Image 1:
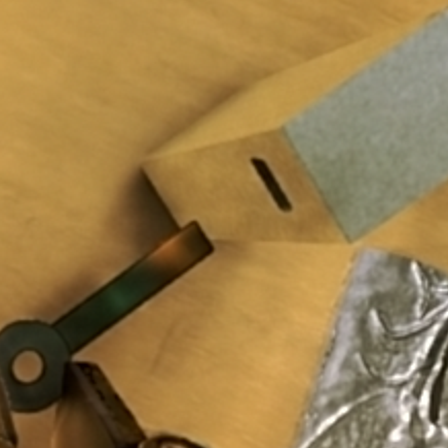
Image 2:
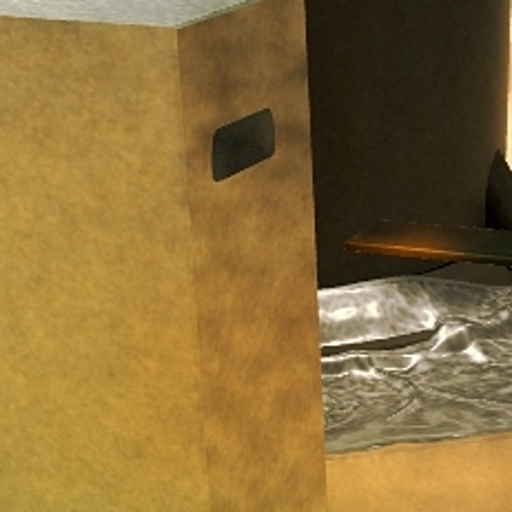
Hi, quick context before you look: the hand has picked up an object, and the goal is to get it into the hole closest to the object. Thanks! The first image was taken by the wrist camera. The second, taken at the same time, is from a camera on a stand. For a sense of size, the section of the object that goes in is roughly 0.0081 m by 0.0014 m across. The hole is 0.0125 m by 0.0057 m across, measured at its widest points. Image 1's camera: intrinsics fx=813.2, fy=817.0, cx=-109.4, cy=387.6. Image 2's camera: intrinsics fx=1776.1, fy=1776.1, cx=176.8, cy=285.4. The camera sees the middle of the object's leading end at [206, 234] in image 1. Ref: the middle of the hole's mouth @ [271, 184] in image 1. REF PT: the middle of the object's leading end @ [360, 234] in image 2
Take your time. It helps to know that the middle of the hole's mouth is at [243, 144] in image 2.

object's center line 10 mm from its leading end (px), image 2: [445, 241]
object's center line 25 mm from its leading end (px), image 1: [107, 308]

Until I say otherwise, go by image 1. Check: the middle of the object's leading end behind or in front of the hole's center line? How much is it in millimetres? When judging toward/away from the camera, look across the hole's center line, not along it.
9.8 mm behind

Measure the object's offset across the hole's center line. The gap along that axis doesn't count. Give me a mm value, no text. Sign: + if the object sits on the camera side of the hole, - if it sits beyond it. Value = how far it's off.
-9.8
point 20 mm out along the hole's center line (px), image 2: [410, 162]

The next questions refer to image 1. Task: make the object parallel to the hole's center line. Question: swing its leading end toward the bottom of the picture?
yes

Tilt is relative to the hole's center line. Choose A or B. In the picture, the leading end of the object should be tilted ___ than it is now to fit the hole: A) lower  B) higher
A

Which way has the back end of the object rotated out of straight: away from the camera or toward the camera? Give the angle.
Toward the camera, 2.3°

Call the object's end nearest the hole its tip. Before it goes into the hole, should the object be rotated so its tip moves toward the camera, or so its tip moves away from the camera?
It should be rotated so its tip moves toward the camera.
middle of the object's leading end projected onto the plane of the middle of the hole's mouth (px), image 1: [257, 198]
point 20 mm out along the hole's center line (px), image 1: [183, 246]
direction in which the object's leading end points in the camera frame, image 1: [0.80, -0.60, -0.07]
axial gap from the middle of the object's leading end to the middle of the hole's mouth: 12.2 mm
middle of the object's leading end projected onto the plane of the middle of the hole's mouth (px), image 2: [262, 221]

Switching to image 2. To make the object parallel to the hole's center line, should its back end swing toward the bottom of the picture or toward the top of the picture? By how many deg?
3.0° down

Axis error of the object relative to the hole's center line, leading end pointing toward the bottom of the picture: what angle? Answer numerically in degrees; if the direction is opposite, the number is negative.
3.0
